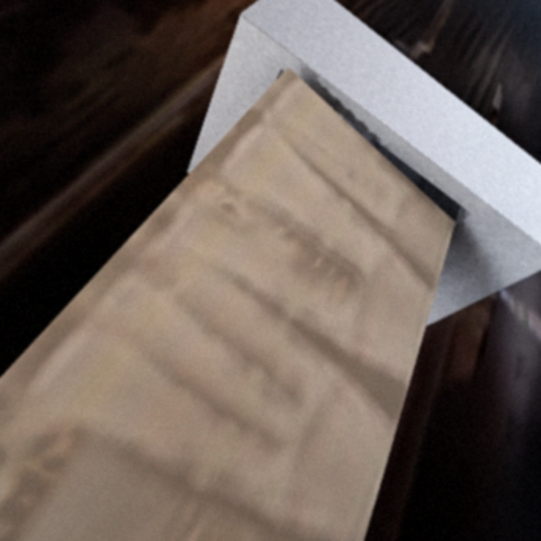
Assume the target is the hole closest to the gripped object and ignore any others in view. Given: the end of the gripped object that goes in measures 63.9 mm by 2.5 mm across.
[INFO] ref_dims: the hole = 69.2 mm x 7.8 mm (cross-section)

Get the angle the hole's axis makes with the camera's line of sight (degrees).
37.4°
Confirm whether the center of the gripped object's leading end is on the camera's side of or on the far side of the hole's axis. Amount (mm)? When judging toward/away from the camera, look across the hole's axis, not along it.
Camera's side, 4.6 mm
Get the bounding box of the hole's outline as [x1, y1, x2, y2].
[271, 68, 472, 227]
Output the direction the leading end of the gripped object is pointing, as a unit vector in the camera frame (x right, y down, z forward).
[0.40, -0.71, 0.59]
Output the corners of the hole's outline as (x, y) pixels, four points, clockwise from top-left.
(281, 68), (472, 214), (453, 227), (271, 89)
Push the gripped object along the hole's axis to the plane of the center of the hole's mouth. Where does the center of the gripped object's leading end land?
(380, 141)
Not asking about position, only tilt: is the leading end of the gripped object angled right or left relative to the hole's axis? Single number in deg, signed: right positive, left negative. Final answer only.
-1.3
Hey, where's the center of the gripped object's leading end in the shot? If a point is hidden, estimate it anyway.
(373, 151)
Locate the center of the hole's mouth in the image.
(371, 152)
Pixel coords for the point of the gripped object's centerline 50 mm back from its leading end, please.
(304, 282)
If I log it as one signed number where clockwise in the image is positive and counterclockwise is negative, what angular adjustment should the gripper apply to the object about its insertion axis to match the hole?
-7.4°
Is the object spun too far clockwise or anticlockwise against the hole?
clockwise
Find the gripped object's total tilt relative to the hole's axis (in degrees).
1.4°
